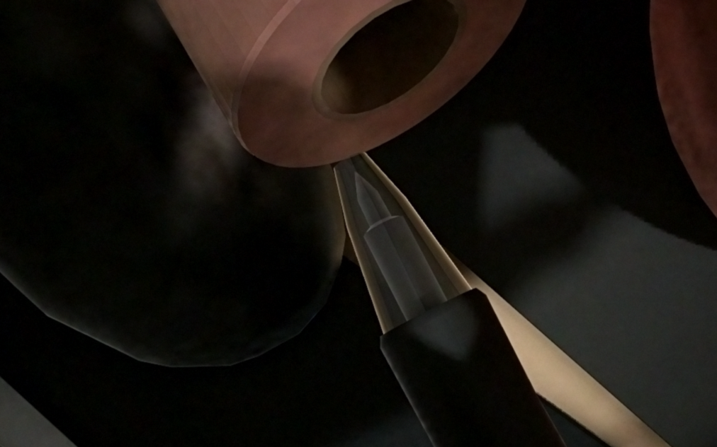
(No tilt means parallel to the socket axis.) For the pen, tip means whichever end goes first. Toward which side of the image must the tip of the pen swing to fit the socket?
Left
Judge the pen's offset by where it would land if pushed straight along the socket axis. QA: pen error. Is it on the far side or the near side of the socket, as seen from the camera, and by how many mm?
Far side, 3.4 mm
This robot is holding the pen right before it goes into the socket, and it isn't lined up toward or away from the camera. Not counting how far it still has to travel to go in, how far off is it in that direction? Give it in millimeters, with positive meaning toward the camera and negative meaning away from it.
-3.4 mm
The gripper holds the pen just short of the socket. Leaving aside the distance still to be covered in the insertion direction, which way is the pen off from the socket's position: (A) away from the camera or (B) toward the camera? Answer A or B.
A
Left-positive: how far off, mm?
9.0 mm
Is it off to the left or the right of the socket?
left
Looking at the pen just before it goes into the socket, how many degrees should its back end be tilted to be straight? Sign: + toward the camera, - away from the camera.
+8°
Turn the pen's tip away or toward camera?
away
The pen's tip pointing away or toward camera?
toward
